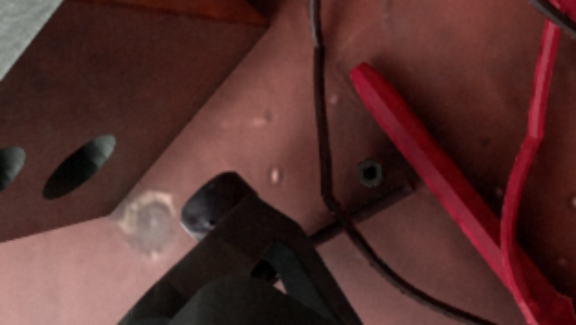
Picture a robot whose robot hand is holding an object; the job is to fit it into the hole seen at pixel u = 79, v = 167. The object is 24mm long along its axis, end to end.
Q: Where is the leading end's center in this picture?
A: (204, 193)
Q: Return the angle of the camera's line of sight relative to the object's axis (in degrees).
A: 76
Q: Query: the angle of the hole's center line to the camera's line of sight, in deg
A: 70
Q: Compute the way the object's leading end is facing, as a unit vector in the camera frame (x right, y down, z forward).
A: [-0.68, -0.68, 0.28]
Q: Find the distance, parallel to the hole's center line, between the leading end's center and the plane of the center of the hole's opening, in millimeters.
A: 19.6 mm
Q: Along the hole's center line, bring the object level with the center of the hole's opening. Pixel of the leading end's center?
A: (147, 130)
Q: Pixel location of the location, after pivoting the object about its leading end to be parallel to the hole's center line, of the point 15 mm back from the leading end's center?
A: (249, 243)
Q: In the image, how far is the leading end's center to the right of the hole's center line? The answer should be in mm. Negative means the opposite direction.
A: 16.1
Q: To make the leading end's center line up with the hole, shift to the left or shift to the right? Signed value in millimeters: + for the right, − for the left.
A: -16.1
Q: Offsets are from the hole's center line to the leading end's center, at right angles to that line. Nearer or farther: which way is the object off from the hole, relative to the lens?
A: Farther
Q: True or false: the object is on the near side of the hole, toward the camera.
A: False
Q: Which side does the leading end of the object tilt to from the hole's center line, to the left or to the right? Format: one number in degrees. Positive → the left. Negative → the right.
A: 0
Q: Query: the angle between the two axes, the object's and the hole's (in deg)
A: 0
